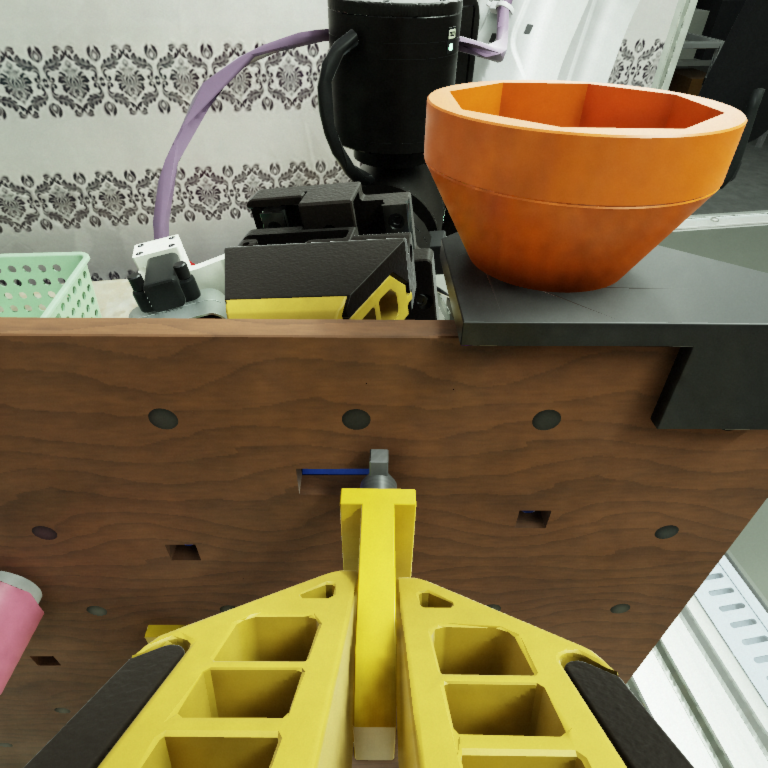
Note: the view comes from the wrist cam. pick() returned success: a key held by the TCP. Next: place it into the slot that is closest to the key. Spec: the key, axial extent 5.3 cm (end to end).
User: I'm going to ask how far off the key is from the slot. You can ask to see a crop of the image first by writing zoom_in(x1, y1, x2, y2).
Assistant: zoom_in(220, 408, 580, 768)
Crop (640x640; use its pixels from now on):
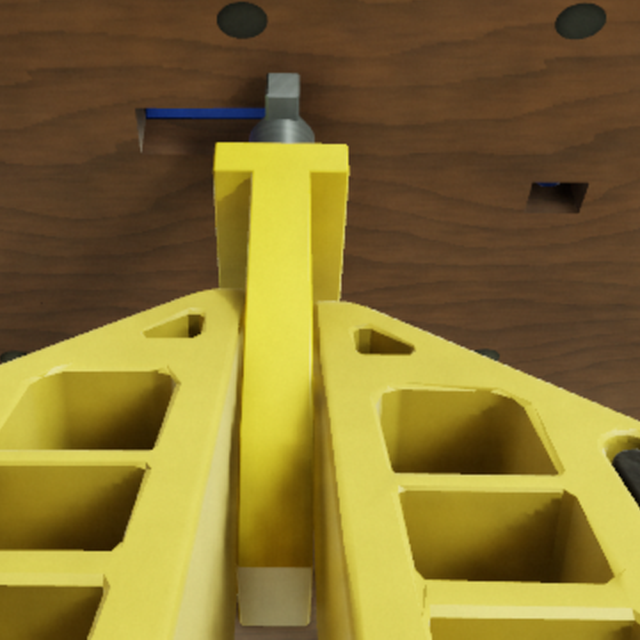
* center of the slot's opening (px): (206, 131)
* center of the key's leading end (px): (282, 117)
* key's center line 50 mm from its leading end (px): (275, 559)
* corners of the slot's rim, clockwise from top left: (135, 108), (275, 108), (274, 152), (141, 152)
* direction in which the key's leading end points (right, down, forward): [0.00, -0.60, 0.80]
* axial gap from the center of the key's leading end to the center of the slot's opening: 2.1 mm
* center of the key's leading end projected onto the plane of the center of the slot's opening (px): (282, 105)
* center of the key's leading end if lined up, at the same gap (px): (205, 143)
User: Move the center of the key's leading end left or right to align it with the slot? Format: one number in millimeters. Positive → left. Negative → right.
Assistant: 9.6
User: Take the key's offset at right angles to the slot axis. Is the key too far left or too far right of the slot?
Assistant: right
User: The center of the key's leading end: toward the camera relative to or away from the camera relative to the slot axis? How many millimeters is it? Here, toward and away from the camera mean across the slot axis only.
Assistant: toward, 5.4 mm
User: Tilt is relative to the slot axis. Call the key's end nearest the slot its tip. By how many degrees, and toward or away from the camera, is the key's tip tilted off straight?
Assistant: 3 degrees, away from the camera.
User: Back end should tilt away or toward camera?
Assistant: away
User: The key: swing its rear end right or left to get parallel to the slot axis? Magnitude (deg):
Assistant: right, 1 deg
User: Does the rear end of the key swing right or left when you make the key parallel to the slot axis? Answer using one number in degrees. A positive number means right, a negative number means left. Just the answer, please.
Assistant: 1
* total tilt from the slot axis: 3 deg
